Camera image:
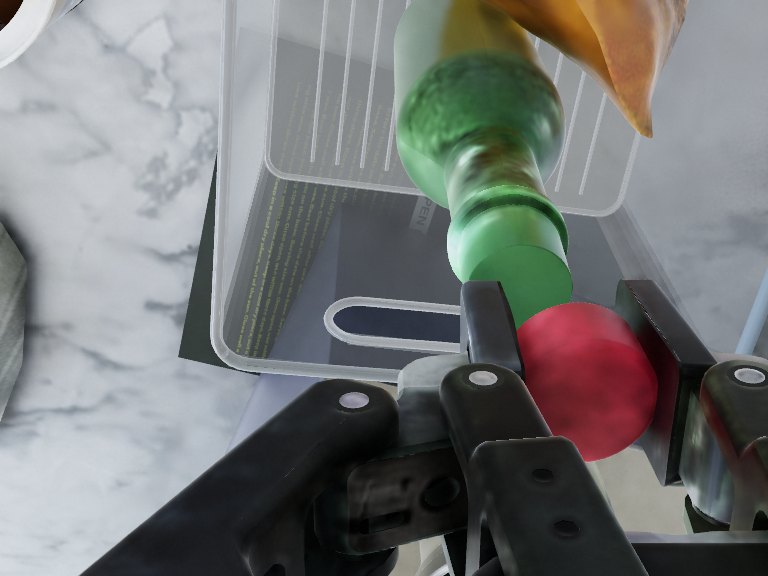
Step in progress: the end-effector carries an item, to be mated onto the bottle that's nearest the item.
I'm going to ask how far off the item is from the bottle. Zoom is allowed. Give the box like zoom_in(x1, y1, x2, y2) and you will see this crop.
zoom_in(370, 180, 680, 490)
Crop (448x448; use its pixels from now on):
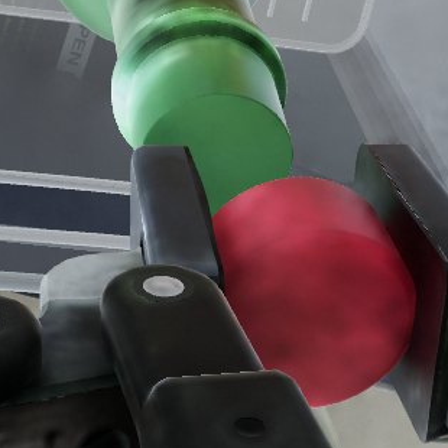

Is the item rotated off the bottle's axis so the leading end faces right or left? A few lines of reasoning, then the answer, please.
Leading end at [288, 263]
10 mm back along its center line: [307, 309]
If it were straight, that would be at [304, 314]
The difference has a component of 4.3 px right
At about 8.89 px/mm, that's 4.3 / 8.89 = 0.5 mm
Its tail end leans asin(0.5 / 10) = 3° that way, so its leading end points left
=> Left

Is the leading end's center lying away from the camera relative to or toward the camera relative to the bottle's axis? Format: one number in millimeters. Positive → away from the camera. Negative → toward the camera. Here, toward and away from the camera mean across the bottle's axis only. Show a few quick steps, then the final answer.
Leading end at [288, 263], bottle at [215, 162]
Gap along the axis ≈ 23.1 mm
Pushed straight on, it lands at [259, 165]
Its miss has a component of 14.2 px away from the camera
Scale that way ≈ 6.21 px/mm
Offset = 14.2 / 6.21 = 2.3 mm
=> +2.3

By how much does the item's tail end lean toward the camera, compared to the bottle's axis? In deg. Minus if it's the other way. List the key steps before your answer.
Leading end at [288, 263]
10 mm back along its center line: [307, 309]
If it were straight, that would be at [304, 314]
The difference has a component of 4.5 px toward the camera
At about 6.88 px/mm, that's 4.5 / 6.88 = 0.7 mm
Its tail end leans asin(0.7 / 10) = 4° that way, so its leading end points away from the camera
=> +4
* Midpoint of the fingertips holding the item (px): [265, 210]
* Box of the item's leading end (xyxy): [190, 176, 388, 345]
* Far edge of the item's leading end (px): [309, 342]
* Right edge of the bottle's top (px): [292, 141]
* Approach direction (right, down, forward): [0.00, -0.51, 0.86]
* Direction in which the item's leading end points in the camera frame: [-0.02, -0.44, 0.90]
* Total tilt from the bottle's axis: 5°
